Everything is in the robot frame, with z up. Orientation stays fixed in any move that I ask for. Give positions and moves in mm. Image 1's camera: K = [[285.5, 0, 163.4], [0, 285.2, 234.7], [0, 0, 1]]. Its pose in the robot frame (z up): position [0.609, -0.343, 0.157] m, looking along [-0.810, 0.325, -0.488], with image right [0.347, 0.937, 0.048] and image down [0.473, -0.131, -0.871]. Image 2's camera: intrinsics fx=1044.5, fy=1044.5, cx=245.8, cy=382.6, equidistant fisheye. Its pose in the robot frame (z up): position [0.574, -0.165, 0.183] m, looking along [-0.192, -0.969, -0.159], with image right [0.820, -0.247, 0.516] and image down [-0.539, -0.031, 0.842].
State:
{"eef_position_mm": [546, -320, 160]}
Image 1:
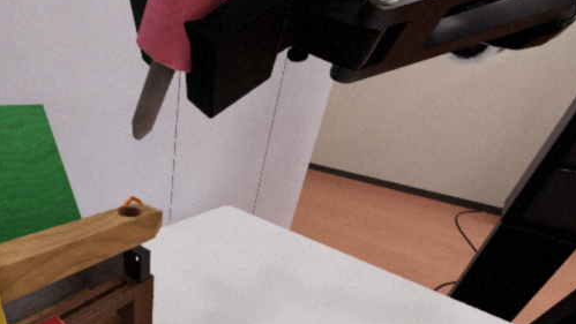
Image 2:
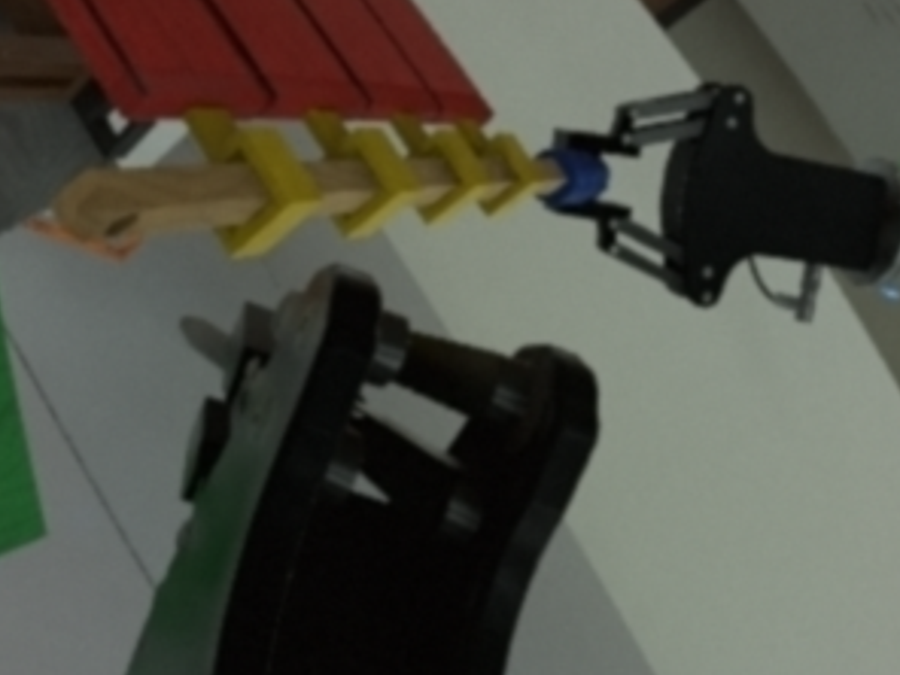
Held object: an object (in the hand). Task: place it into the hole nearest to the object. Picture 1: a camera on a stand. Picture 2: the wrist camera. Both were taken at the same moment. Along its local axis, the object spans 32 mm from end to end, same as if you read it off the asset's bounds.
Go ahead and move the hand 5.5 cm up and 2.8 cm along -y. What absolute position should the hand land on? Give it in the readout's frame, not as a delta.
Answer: [546, -348, 215]
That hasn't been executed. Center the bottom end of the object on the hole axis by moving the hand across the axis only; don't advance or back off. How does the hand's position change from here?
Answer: [-1, -2, 0]
